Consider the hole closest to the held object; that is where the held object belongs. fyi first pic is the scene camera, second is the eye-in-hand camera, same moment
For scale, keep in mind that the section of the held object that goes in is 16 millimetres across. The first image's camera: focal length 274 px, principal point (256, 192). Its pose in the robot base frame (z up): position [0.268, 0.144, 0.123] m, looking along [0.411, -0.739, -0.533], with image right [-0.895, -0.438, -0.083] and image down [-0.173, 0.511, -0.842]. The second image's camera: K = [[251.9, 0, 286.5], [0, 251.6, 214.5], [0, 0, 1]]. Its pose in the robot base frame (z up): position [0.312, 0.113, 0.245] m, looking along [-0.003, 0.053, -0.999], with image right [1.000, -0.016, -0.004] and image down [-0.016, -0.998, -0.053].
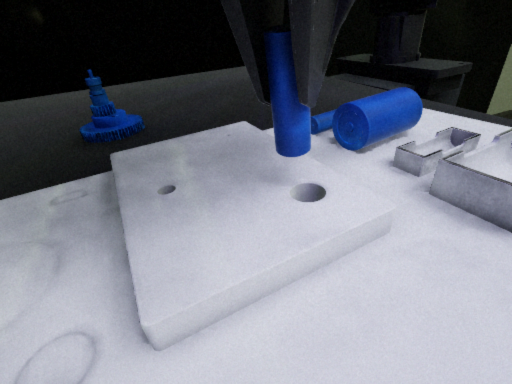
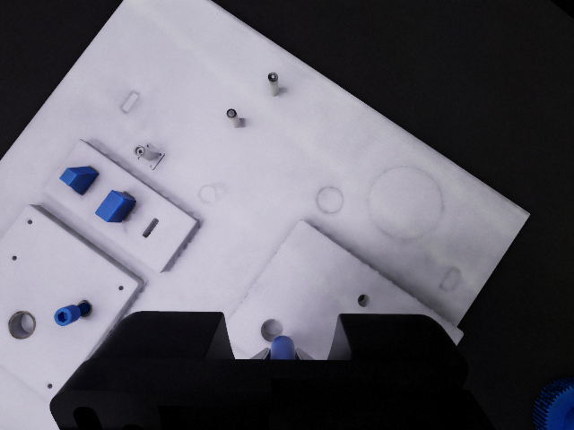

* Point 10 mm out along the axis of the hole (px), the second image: (271, 336)

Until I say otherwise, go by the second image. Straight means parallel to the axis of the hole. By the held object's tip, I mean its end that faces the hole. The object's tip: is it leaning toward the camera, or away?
away
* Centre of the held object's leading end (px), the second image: (282, 347)
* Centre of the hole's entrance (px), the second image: (272, 330)
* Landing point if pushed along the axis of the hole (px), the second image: (283, 335)
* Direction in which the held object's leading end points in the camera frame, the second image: [-0.01, 0.15, 0.99]
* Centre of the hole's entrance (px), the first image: (307, 191)
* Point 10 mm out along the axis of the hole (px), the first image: (307, 173)

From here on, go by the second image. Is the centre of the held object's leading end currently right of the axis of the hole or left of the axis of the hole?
Right

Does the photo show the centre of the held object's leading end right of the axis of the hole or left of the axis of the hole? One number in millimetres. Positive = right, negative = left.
+8.5
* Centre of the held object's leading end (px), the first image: (293, 148)
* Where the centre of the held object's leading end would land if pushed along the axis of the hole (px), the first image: (293, 185)

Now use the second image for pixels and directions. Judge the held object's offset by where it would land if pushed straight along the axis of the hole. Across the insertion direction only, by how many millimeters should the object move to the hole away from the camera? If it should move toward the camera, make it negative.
-2.7 mm

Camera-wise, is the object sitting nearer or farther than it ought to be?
farther

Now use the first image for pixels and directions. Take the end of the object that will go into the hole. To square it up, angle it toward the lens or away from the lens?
Toward the lens
